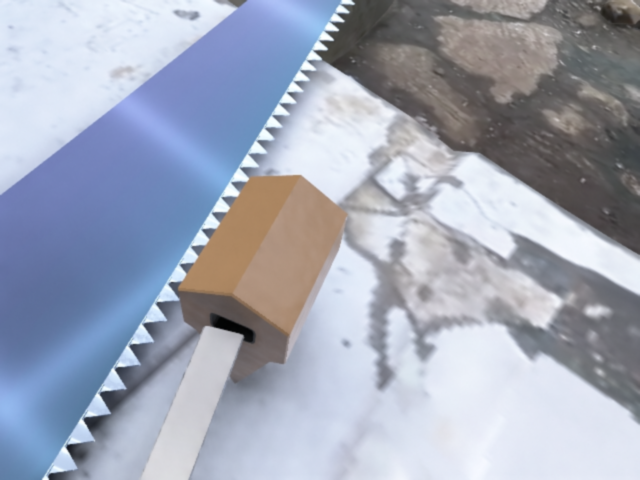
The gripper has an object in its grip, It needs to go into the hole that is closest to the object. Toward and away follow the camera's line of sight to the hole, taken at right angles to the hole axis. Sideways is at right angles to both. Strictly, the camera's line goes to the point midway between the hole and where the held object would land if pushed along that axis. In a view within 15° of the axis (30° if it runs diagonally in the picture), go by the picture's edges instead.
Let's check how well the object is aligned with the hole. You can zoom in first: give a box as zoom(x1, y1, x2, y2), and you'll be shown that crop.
zoom(90, 230, 330, 470)
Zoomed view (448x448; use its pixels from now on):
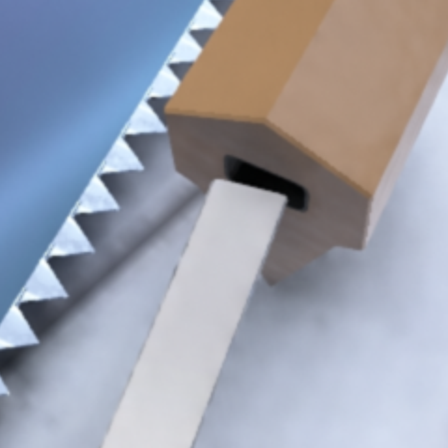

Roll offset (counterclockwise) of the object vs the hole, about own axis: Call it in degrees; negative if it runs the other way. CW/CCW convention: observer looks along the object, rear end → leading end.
-8.1

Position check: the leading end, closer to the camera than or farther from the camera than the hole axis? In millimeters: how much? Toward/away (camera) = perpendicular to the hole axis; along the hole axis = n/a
6.2 mm closer

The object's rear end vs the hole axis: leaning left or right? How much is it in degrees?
7.2° right

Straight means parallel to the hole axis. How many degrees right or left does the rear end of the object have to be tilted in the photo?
7.2° left.
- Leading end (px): [250, 191]
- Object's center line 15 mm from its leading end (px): [206, 302]
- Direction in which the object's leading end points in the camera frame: [0.26, -0.80, 0.54]
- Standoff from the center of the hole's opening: 4.5 mm
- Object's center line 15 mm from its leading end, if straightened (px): [191, 295]
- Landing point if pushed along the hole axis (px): [266, 163]
